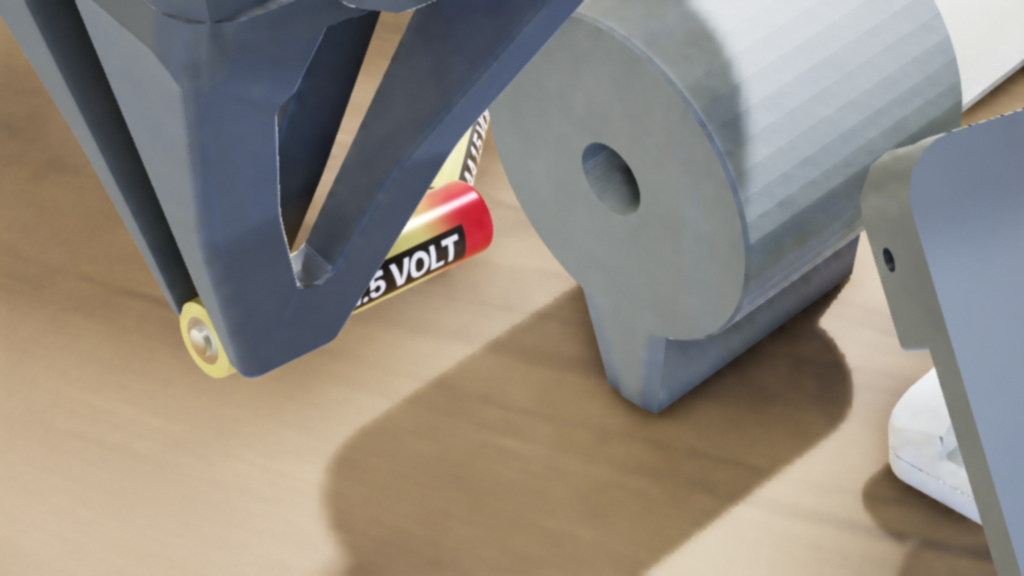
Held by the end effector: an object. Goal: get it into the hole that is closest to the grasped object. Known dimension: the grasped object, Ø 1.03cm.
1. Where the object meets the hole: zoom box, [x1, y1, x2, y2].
[350, 40, 700, 390]
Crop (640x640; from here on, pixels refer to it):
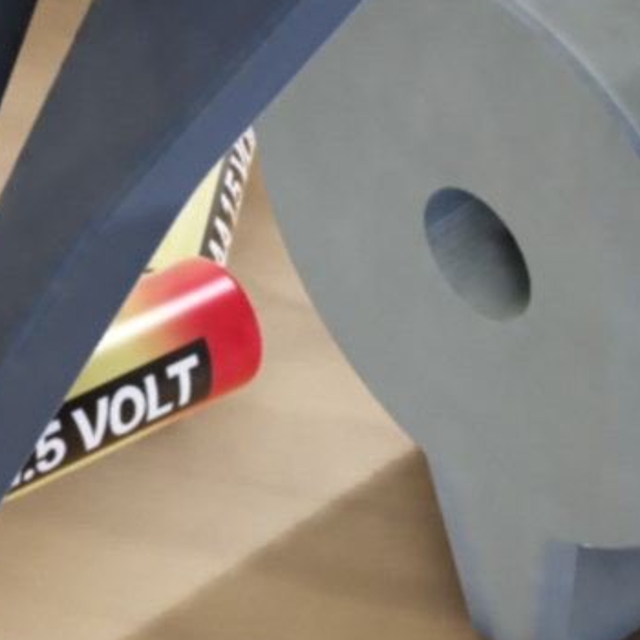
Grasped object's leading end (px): (218,320)
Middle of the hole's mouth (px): (477,255)
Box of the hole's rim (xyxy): [424, 187, 530, 322]
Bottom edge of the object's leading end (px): (252,383)
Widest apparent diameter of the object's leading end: 142 px
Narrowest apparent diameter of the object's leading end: 78 px
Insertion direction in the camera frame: [0.73, -0.48, 0.48]
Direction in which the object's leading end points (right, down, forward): [0.74, -0.37, 0.56]
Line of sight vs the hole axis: 58°
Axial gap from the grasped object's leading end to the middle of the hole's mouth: 24.8 mm
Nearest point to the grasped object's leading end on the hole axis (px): (235,411)
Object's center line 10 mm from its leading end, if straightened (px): (114,385)
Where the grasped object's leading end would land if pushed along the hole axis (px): (464,165)
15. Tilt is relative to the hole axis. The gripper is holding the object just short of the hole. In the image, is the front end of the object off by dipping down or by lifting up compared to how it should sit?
down
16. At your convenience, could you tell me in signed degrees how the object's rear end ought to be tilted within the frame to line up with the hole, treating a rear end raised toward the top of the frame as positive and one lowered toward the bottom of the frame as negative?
-6°
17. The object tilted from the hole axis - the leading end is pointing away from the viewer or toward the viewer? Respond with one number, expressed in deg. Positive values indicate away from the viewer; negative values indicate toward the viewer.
5
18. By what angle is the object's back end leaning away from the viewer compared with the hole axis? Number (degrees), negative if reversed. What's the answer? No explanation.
-5
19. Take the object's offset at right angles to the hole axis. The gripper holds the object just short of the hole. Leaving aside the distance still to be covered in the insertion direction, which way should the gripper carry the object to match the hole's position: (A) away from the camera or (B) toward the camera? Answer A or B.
A
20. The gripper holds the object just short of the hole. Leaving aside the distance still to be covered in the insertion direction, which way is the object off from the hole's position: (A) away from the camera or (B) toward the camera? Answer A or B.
B
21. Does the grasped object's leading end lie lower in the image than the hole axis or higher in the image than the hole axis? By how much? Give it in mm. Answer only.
6.2 mm higher
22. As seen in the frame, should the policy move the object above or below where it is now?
Below
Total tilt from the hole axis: 8°
